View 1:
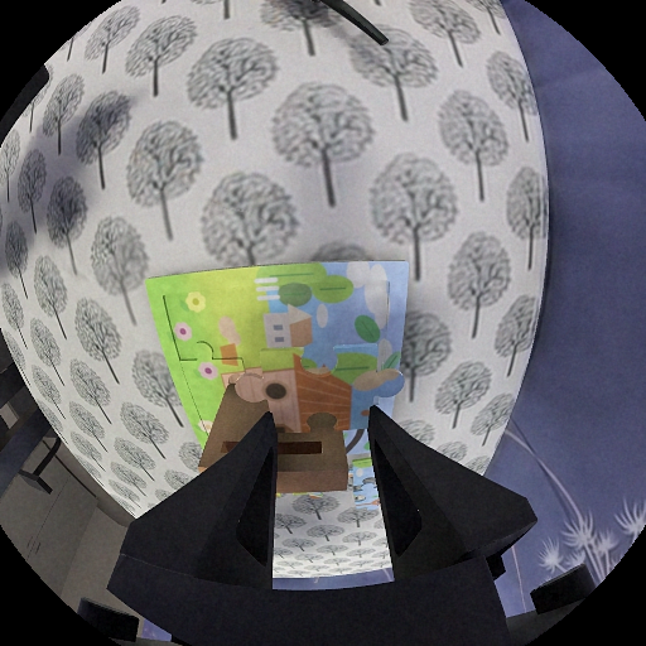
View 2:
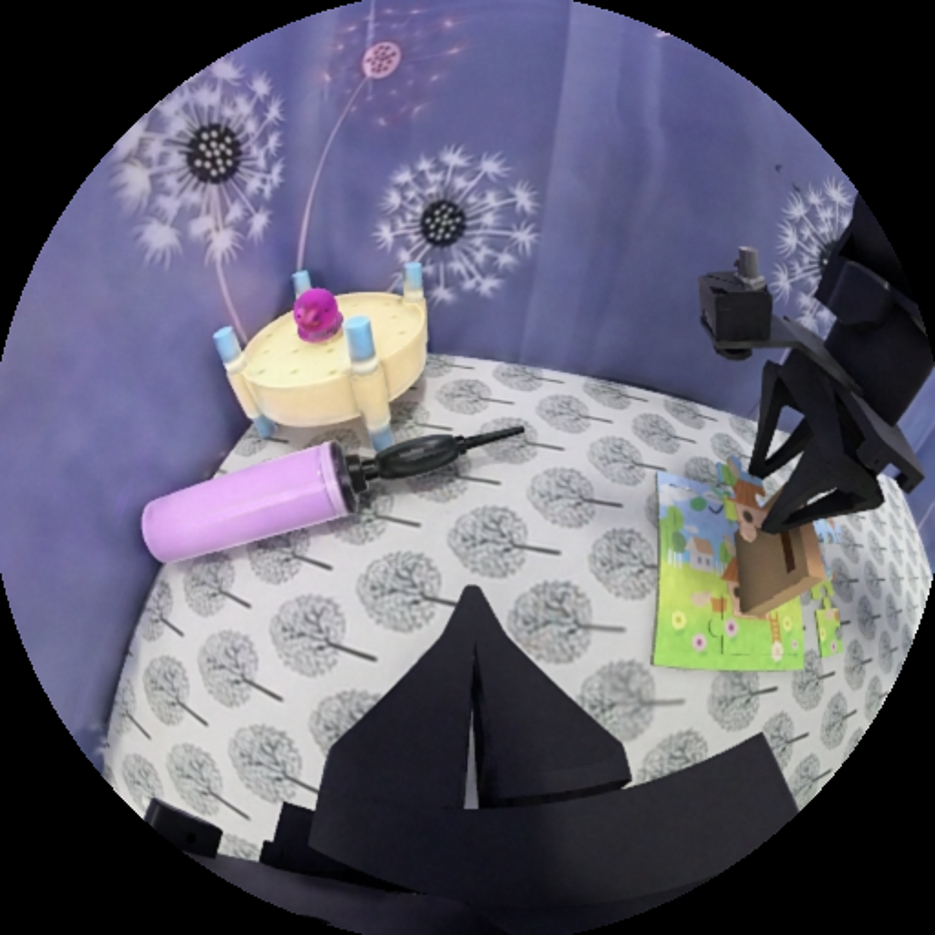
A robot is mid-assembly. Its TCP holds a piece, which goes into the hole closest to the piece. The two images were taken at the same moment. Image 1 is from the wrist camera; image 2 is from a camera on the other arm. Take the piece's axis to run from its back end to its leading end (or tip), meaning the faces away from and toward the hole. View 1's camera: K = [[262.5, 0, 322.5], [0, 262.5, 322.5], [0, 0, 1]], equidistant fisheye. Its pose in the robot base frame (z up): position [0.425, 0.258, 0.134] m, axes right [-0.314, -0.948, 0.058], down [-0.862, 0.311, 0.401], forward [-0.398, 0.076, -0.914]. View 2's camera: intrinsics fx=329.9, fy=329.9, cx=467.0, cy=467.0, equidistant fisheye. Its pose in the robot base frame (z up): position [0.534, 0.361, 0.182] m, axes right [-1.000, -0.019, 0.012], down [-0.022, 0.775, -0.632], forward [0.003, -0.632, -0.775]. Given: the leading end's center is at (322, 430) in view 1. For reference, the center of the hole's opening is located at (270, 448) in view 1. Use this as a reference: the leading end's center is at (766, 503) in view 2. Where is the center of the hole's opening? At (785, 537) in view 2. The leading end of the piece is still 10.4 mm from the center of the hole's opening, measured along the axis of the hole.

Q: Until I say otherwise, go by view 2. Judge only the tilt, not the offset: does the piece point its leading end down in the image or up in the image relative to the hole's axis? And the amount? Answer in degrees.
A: Down, 1 degree
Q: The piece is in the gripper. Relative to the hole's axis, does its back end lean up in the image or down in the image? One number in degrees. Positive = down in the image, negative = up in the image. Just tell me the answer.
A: -1
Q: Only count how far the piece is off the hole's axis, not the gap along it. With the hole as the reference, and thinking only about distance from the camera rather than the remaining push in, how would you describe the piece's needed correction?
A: Closer to the camera
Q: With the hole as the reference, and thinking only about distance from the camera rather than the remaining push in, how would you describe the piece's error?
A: Further from the camera than the target
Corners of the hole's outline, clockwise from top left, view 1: (223, 440), (321, 441), (322, 453), (220, 452)
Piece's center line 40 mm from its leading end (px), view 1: (320, 352)
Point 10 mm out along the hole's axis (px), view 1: (267, 434)
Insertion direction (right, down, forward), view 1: [0.01, 0.92, 0.40]
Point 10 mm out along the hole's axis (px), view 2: (775, 534)
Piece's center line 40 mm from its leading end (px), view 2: (724, 488)
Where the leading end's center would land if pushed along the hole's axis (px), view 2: (776, 506)
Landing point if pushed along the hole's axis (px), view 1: (322, 445)
